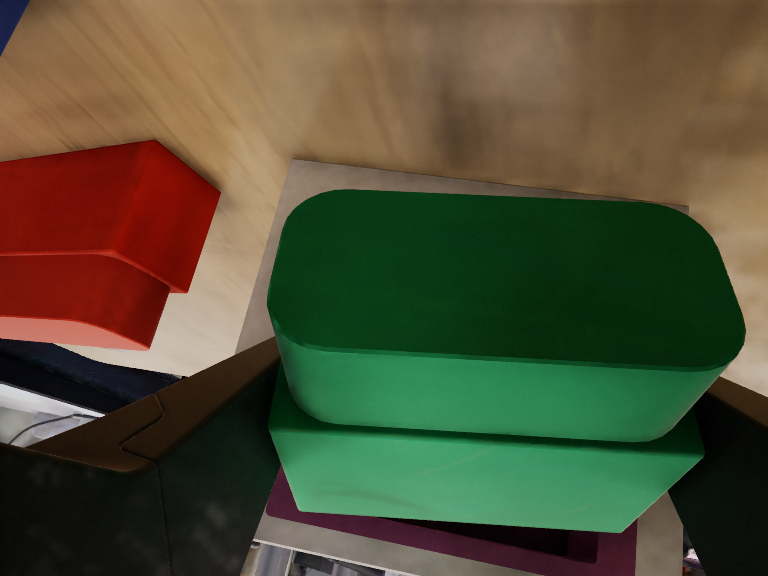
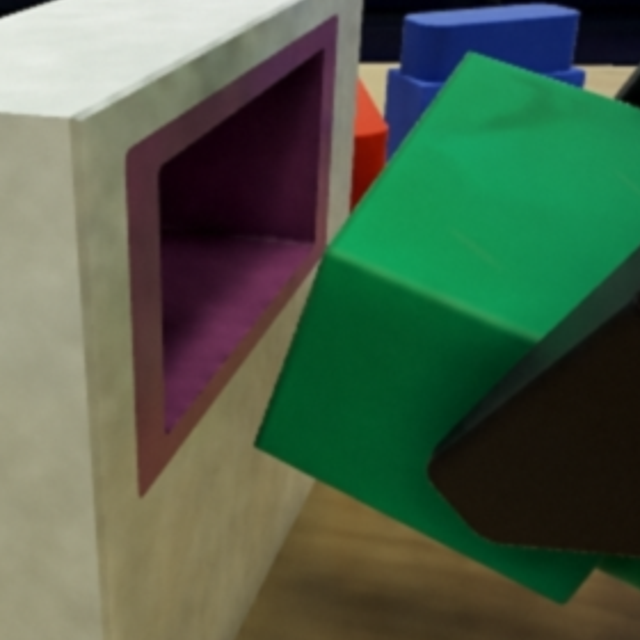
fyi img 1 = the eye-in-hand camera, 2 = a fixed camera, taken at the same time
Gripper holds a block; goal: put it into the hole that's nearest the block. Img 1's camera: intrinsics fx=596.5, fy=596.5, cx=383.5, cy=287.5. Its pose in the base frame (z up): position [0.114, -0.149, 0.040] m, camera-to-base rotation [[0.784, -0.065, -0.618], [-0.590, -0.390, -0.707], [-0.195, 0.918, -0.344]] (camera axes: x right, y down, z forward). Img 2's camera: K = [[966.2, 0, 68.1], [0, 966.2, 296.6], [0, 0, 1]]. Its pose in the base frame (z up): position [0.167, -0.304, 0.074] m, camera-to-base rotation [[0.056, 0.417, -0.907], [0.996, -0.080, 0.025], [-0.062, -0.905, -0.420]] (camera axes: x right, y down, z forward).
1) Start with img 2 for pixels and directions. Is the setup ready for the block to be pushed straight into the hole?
Not yet. Tilt the block's rear end 16° up in the image and 5° towards the camera, pivoting on its leading end. Roll it 8° clockwise, as seen from its rear end. Then guide it straight in.
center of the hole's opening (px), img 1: (455,454)
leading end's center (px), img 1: (457,445)
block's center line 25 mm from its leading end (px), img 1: (471,388)
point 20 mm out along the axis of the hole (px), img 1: (457,443)
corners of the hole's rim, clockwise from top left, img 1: (334,359), (606,406), (596,565), (301,503)
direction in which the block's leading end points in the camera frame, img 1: [0.00, 0.61, 0.79]
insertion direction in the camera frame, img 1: [0.09, 0.37, 0.93]
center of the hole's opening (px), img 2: (255,216)
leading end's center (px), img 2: (370,231)
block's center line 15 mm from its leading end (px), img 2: (479,276)
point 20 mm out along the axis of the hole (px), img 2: (400,233)
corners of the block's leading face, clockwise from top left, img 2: (469,48), (398,220), (251,449), (324,248)
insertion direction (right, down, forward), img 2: [-0.88, -0.15, 0.46]
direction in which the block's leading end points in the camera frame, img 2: [-0.84, -0.42, 0.34]
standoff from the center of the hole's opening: 16.2 mm
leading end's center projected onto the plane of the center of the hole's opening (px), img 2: (255,217)
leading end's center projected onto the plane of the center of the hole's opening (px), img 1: (455,453)
